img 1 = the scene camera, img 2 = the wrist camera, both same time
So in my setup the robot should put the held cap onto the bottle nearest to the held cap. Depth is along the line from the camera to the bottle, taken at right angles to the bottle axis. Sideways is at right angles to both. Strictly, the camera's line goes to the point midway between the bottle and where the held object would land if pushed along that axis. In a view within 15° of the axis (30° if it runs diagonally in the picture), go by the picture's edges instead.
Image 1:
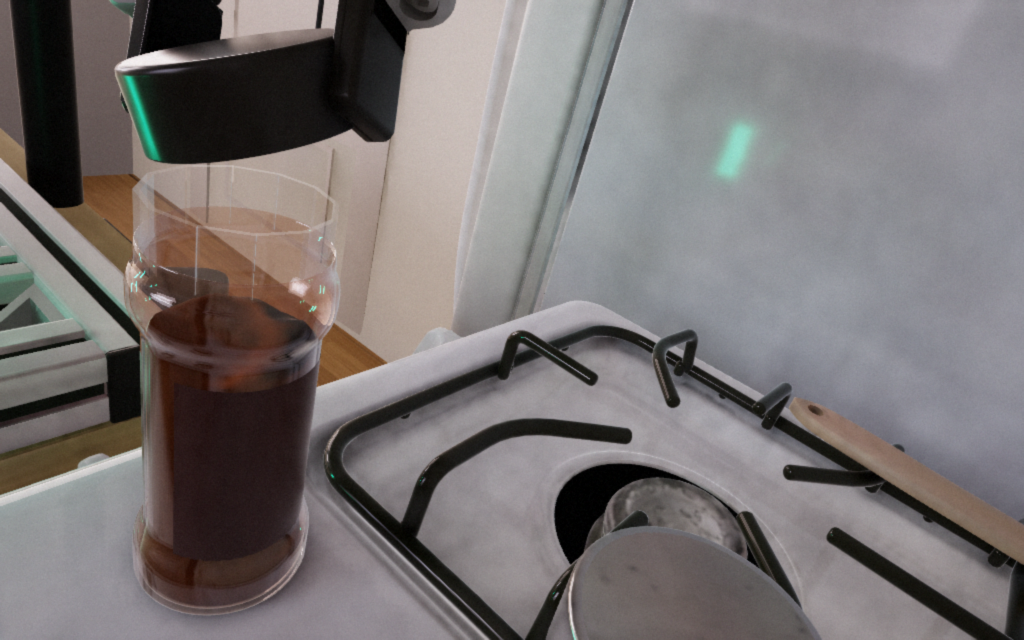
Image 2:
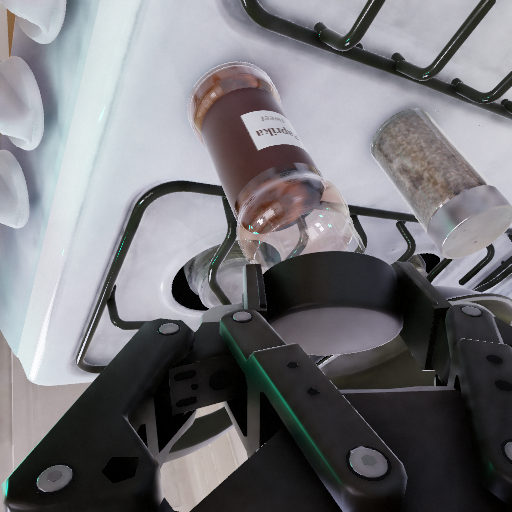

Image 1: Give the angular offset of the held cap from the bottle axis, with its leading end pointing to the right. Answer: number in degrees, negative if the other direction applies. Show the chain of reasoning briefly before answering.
Leading end at [260, 131]
10 mm back along its center line: [247, 87]
If it were straight, that would be at [263, 88]
The difference has a component of 16.2 px to the left
At about 4.81 px/mm, that's 16.2 / 4.81 = 3.4 mm
Its rear end leans asin(3.4 / 10) = 20° that way, so its leading end points to the right
Answer: 20
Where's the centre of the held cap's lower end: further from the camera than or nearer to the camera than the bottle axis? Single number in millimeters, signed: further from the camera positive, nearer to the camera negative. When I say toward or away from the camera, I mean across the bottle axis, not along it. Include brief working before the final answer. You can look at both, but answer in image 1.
Image 1: leading end at [260, 131], bottle at [243, 196]
Image 2: leading end at [326, 284], bottle at [315, 269]
Let g be the gap along the axis, d the offset away from image 1's camera, and s the offset to the right in image 1
s ≈ 2.9 mm
In image 1 it looks 15.4 mm out along the axis: 0.94 g + 0.35 d = 15.4
In image 2 it looks 6.8 mm out along the axis: 0.87 g - 0.49 d - 0.09 s = 6.8
Solving: g = 13.1 mm, d = 8.8 mm
Answer: 8.8
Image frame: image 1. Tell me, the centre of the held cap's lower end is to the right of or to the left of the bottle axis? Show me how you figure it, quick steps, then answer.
Leading end at [260, 131], bottle at [243, 196]
Gap along the axis ≈ 13.2 mm
Pushed straight on, it lands at [257, 185]
Its miss has a component of 13.2 px to the right
Scale that way ≈ 4.58 px/mm
Offset = 13.2 / 4.58 = 2.9 mm
Answer: Right
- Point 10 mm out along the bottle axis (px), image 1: [245, 154]
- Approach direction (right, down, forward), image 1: [-0.24, 0.86, 0.45]
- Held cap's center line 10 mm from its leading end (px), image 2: [328, 310]
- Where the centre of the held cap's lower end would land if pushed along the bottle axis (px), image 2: [312, 257]
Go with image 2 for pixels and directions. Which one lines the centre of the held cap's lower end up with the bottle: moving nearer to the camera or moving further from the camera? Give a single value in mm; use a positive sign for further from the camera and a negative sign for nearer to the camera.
9.2
